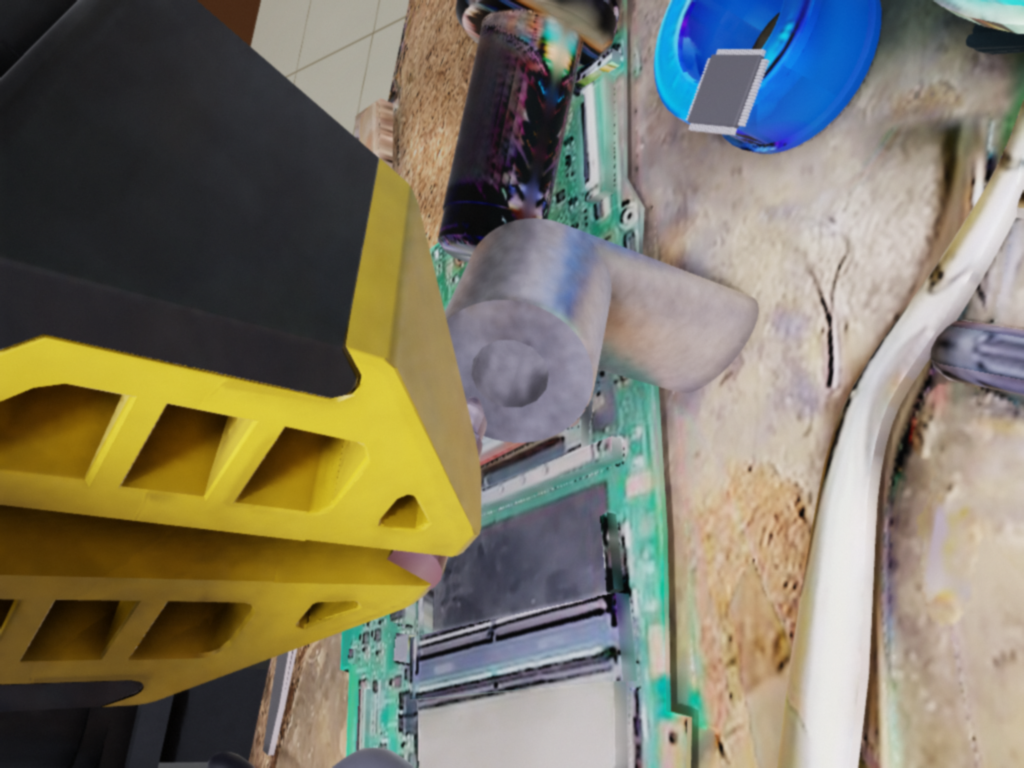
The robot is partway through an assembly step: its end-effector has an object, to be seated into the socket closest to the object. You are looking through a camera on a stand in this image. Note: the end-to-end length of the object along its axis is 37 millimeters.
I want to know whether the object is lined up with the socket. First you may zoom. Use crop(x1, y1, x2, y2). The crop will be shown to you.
crop(400, 280, 600, 480)
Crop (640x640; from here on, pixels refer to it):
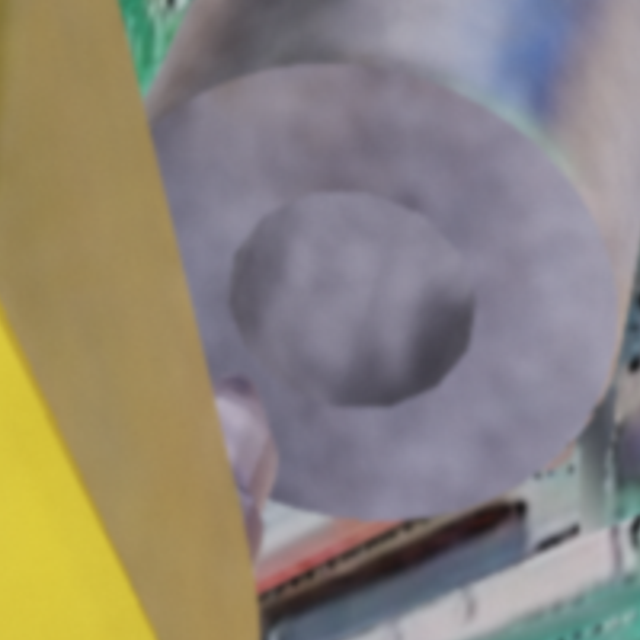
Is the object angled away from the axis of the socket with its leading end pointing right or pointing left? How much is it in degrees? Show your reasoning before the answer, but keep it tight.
Leading end at (236, 391)
10 mm back along its center line: (192, 513)
If it were straight, that would be at (190, 517)
The difference has a component of 0.7 px right
At about 23.23 px/mm, that's 0.7 / 23.23 = 0.0 mm
Its rear end leans asin(0.0 / 10) = 0° that way
So: 0 deg
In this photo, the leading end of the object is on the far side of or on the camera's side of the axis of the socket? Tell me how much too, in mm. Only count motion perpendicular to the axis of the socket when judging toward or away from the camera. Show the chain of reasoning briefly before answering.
Leading end at (236, 391), socket at (351, 302)
Gap along the axis ≈ 6.8 mm
Pushed straight in, it lands at (265, 312)
Its miss has a component of 38.1 px away from the camera
Scale that way ≈ 17.66 px/mm
Offset = 38.1 / 17.66 = 2.2 mm
So: 2.2 mm to the far side
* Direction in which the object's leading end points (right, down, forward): [0.16, -0.51, 0.84]
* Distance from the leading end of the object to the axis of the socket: 4.3 mm
